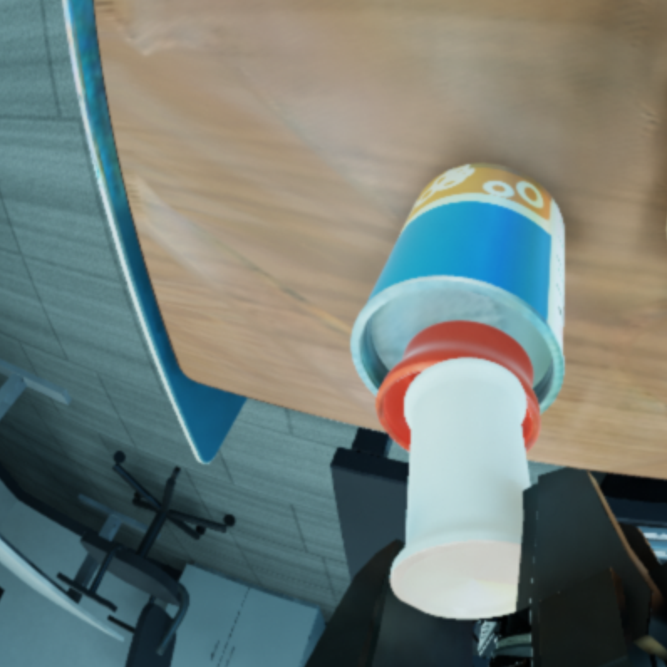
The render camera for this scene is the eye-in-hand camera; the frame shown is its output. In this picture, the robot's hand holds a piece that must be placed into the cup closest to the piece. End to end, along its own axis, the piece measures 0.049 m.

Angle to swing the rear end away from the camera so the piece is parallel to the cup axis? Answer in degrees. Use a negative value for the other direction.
9

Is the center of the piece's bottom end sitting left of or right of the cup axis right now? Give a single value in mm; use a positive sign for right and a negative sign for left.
1.2

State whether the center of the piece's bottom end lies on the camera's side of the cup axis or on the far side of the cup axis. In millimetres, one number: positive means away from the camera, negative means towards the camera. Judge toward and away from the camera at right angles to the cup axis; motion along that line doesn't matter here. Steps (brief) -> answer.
Leading end at (465, 404), cup at (456, 423)
Gap along the axis ≈ 10.2 mm
Pushed straight in, it lands at (471, 374)
Its miss has a component of 51.1 px towards the camera
Scale that way ≈ 2.39 px/mm
Offset = 51.1 / 2.39 = 21.4 mm
=> -21.4

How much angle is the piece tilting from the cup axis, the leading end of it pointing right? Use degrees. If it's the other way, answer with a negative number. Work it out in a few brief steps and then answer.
Leading end at (465, 404)
30 mm back along its center line: (469, 503)
If it were straight, that would be at (441, 512)
The difference has a component of 24.9 px right
At about 4.97 px/mm, that's 24.9 / 4.97 = 5.0 mm
Its rear end leans asin(5.0 / 30) = 10° that way, so its leading end points left
=> -10

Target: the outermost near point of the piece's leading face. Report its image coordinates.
(473, 356)

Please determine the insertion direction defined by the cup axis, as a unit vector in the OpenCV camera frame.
[0.17, -0.58, 0.80]

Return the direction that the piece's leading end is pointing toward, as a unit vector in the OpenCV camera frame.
[-0.02, -0.47, 0.88]

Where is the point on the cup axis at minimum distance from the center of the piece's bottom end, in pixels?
(449, 452)
